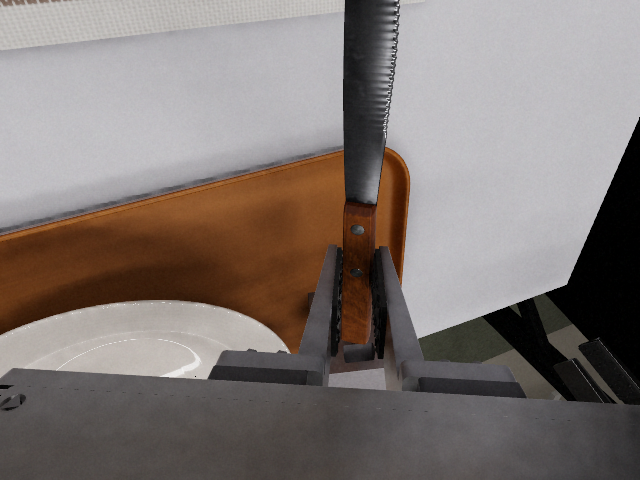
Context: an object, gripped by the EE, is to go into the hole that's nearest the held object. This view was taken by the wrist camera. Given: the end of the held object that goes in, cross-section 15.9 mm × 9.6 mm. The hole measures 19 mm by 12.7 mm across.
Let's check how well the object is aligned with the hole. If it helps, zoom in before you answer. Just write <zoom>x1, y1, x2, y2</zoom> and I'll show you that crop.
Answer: <zoom>270, 220, 410, 360</zoom>
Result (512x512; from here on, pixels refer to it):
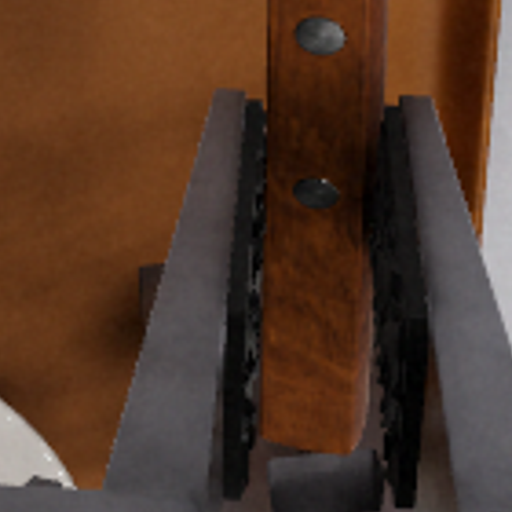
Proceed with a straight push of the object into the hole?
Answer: Not yet. Swing the object's rear end 3 degrees left and 6 degrees away from the camera, pivoting on its leading end. Turn it 18 degrees counterclockwise, as seen from its rear end. Move the object 2 mm right. Then push it straight in.
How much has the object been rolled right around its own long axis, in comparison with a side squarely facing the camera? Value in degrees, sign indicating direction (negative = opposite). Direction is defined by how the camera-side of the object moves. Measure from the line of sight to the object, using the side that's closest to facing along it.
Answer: -8
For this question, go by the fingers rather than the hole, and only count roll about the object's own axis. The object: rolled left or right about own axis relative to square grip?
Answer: left
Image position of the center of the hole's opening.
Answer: [327, 484]
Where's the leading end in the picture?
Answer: [314, 427]
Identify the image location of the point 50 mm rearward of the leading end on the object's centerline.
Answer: [322, 220]
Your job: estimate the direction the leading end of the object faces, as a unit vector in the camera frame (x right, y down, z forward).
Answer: [0.04, 0.72, 0.69]
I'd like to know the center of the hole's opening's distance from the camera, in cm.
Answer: 25.3 cm
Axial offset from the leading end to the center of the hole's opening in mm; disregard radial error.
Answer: 15 mm
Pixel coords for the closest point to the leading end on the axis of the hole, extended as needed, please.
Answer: [324, 425]
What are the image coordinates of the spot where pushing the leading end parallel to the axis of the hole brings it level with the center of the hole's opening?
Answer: [317, 486]
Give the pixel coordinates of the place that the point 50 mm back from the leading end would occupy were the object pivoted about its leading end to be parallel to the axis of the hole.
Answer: [301, 191]
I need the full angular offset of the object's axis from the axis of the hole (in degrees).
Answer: 7 degrees
